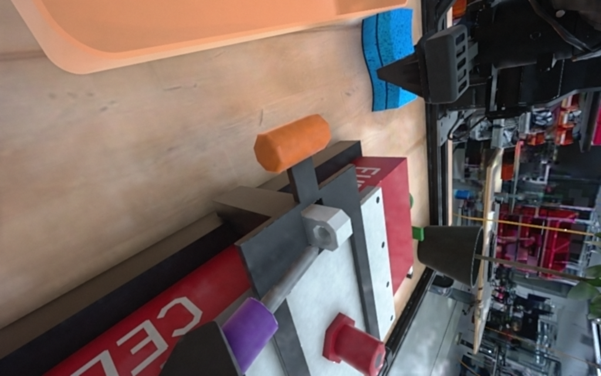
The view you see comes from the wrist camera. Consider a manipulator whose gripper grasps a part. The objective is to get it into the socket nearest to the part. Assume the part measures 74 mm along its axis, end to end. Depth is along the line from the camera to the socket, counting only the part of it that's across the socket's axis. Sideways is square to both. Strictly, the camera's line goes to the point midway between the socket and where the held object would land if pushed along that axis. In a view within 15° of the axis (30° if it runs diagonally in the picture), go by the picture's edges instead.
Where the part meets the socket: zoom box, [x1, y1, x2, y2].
[250, 180, 370, 300]
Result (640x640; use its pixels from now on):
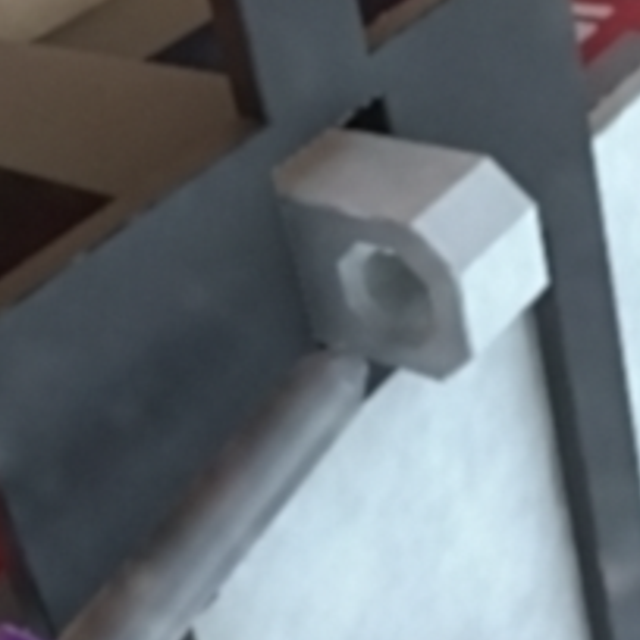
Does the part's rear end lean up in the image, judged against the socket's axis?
no
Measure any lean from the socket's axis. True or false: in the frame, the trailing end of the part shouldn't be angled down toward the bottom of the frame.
True
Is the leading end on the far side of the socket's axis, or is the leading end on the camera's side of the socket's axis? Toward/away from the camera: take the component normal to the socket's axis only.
camera's side
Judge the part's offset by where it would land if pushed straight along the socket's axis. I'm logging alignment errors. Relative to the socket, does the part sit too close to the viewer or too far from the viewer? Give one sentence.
It sits too close to the viewer.
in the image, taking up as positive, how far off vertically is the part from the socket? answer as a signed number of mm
-1.7 mm
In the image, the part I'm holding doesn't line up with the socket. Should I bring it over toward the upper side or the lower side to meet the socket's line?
upper
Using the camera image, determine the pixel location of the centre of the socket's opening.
(388, 296)
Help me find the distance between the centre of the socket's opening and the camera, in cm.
11.8 cm
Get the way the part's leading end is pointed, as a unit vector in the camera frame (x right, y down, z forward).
[0.58, -0.51, 0.64]
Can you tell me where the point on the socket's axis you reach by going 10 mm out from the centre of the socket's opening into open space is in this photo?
(313, 363)
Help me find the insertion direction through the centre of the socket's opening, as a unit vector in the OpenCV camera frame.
[0.65, -0.42, 0.63]
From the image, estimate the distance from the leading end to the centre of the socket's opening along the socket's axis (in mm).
7.1 mm
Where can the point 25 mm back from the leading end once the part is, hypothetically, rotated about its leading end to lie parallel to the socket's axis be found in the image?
(131, 559)
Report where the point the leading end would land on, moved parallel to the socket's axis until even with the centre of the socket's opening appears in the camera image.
(405, 308)
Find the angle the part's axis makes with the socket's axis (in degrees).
7°
